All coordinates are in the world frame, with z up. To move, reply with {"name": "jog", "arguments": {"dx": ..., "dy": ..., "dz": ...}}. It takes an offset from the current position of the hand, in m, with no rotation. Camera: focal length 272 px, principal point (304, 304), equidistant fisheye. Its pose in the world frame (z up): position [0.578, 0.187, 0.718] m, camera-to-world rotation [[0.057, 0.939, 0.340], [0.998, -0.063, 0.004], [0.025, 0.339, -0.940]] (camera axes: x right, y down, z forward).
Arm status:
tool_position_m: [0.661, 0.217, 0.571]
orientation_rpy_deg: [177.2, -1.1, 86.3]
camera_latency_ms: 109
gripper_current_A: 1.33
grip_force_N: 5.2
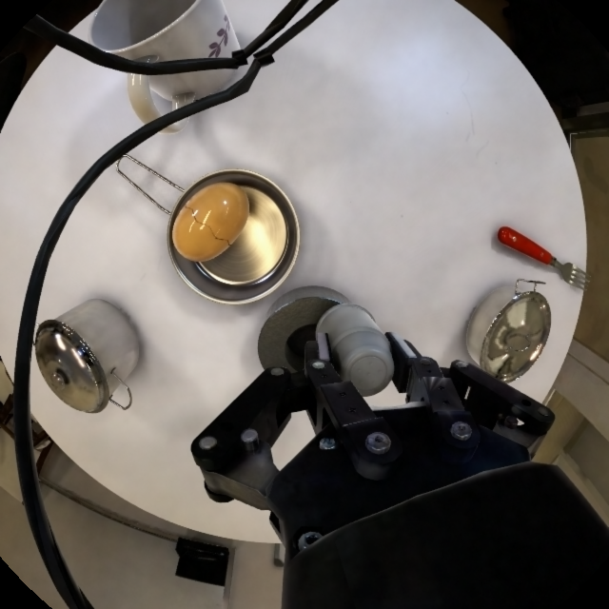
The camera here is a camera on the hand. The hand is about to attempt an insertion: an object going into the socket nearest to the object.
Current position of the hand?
[0.661, 0.217, 0.571]
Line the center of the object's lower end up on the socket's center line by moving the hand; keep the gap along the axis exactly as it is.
{"name": "jog", "arguments": {"dx": 0.017, "dy": -0.024, "dz": 0.000}}
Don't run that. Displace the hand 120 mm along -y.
{"name": "jog", "arguments": {"dx": 0.000, "dy": -0.120, "dz": 0.000}}
